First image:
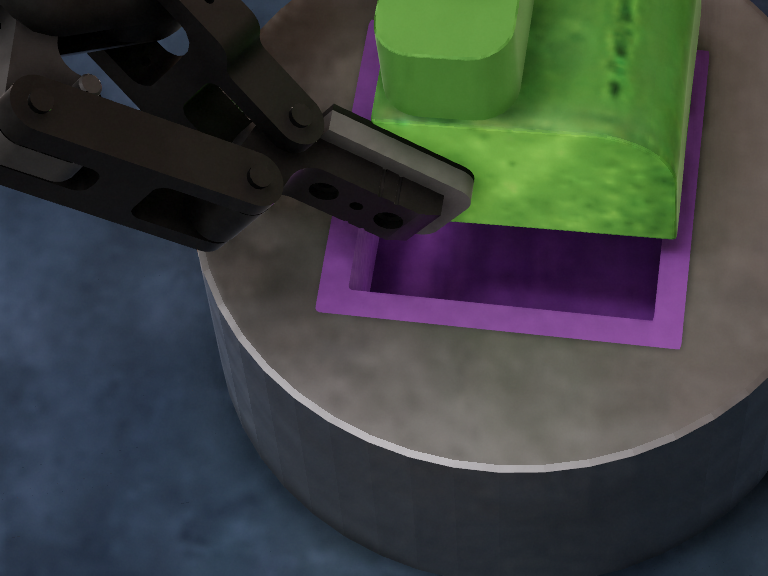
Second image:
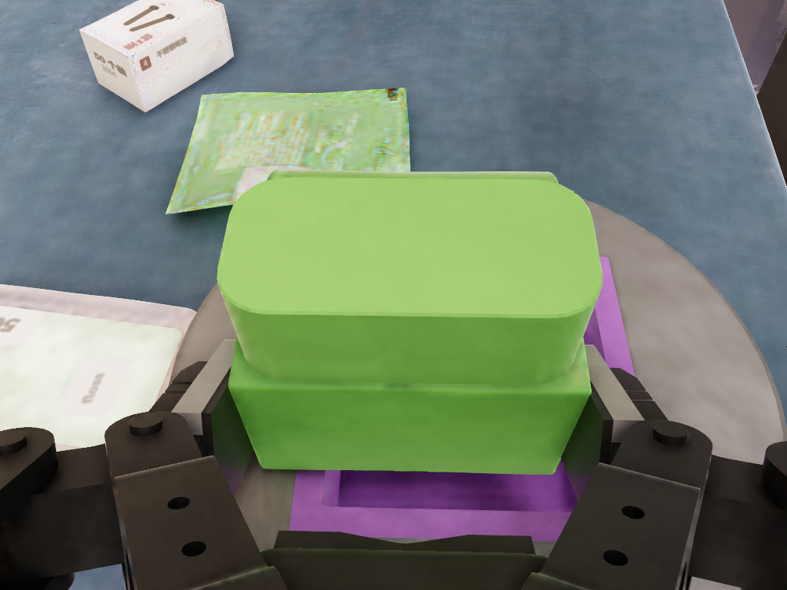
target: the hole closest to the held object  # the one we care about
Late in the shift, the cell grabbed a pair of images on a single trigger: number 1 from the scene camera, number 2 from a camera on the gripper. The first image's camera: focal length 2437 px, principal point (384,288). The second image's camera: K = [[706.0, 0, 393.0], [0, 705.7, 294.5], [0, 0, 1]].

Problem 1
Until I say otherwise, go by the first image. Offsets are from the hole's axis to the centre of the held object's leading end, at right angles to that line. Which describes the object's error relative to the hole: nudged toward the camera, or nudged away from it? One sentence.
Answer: It's nudged away from the camera.
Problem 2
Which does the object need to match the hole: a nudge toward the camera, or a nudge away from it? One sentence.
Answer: It needs a nudge toward the camera.
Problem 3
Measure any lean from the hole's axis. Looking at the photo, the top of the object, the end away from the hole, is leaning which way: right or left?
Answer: left
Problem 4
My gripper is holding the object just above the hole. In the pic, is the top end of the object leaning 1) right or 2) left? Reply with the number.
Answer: 2
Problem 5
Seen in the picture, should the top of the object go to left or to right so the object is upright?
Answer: right
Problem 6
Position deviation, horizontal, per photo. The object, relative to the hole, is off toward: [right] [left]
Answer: Right
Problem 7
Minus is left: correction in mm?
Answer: -6.7 mm
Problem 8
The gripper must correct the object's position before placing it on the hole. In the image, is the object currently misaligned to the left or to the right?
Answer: To the right
